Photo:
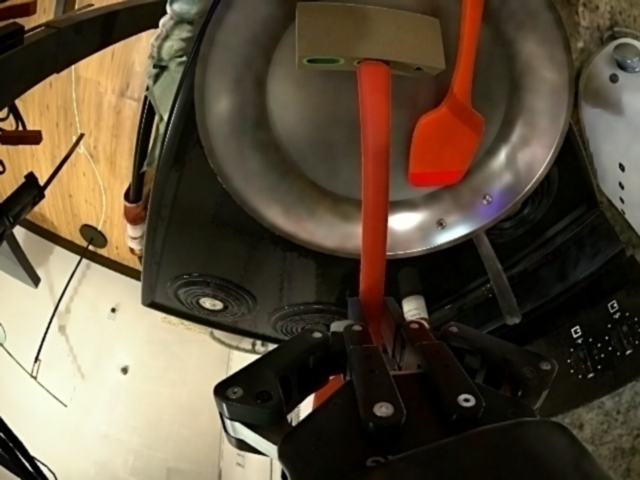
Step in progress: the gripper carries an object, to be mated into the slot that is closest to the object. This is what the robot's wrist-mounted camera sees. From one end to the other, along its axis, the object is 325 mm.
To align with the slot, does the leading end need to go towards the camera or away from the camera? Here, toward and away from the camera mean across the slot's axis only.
Away

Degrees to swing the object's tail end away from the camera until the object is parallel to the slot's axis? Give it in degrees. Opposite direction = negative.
6

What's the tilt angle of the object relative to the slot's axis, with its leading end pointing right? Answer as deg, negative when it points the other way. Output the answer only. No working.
1

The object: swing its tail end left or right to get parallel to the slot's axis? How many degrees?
Right, 1°

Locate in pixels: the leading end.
[373, 62]

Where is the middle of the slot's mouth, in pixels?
[373, 63]

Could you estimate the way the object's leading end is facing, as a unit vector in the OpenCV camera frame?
[0.01, -0.99, -0.15]

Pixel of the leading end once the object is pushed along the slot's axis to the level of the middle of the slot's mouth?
[373, 59]
